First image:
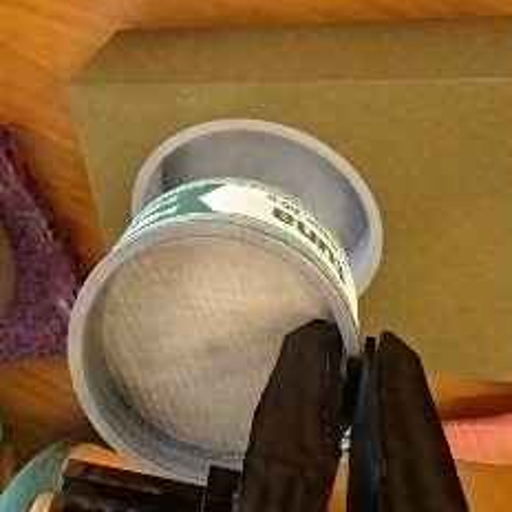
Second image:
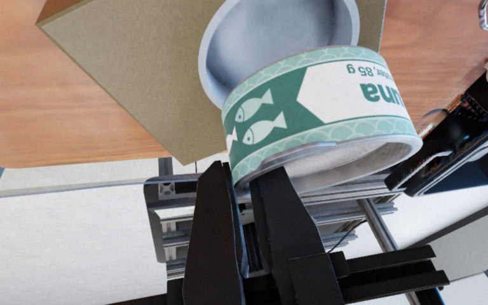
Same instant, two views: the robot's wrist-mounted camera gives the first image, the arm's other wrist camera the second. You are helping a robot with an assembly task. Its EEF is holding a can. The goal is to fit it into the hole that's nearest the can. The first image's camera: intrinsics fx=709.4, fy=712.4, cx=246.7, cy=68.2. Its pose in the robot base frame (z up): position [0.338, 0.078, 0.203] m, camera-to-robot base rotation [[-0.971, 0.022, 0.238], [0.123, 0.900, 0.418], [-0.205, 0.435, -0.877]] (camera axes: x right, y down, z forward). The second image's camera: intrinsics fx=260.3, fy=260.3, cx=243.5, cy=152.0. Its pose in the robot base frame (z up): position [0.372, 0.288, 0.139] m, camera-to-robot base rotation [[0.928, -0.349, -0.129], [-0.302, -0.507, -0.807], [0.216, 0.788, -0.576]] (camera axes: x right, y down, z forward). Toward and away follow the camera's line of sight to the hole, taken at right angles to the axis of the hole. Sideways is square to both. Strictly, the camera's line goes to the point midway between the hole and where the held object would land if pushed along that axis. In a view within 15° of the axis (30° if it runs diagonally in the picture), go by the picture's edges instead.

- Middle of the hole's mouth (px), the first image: (253, 230)
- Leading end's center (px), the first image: (232, 293)
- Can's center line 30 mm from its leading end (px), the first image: (212, 361)
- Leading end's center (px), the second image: (299, 100)
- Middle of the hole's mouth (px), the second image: (279, 63)
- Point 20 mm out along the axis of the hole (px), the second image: (293, 91)
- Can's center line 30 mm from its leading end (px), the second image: (320, 171)
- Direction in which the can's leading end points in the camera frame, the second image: [-0.19, -0.92, 0.33]
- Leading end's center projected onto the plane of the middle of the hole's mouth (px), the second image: (280, 63)
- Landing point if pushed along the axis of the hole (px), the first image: (251, 230)
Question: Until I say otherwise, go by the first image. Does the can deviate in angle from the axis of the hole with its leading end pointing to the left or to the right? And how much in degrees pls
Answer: 0°
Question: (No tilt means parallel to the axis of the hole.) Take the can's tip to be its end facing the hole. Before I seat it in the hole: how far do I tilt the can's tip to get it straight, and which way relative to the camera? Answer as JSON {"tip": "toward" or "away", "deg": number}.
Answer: {"tip": "toward", "deg": 16}
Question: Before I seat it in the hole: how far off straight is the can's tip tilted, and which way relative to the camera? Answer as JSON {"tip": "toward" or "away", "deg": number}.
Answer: {"tip": "away", "deg": 16}
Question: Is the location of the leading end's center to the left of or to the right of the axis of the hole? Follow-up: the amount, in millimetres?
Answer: 0 mm
